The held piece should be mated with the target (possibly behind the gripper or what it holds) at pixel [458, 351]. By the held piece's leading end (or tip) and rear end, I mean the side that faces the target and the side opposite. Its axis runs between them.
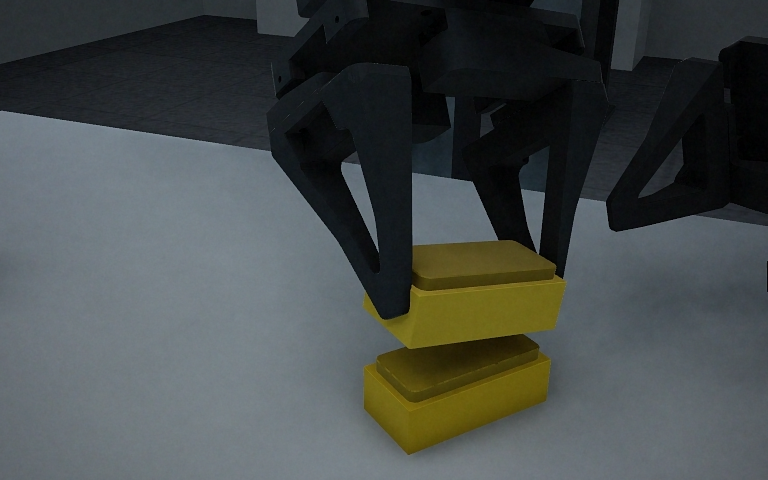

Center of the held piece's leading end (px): x=459, y=318
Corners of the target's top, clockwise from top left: x=371, y=356, x=498, y=315, x=544, y=347, x=411, y=393
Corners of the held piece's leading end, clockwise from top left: x=362, y=307, x=501, y=293, x=555, y=329, x=409, y=349
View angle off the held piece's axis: 66 degrees
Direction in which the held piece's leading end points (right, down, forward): [-0.16, 0.93, 0.34]
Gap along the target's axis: 16.3 mm
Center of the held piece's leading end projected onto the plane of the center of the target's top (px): x=457, y=357

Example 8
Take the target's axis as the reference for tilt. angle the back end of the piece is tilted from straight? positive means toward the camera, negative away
-6°

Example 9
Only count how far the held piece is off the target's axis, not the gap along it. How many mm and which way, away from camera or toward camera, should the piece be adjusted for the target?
3.7 mm away from the camera.

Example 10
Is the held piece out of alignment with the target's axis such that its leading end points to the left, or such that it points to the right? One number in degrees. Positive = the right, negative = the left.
-8

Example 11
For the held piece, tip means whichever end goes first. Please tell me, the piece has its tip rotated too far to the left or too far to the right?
Too far to the left.

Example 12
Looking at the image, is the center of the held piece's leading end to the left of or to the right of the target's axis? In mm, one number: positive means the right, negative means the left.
-0.3

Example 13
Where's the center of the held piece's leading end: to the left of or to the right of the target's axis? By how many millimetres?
Left, 0.3 mm
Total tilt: 10 degrees
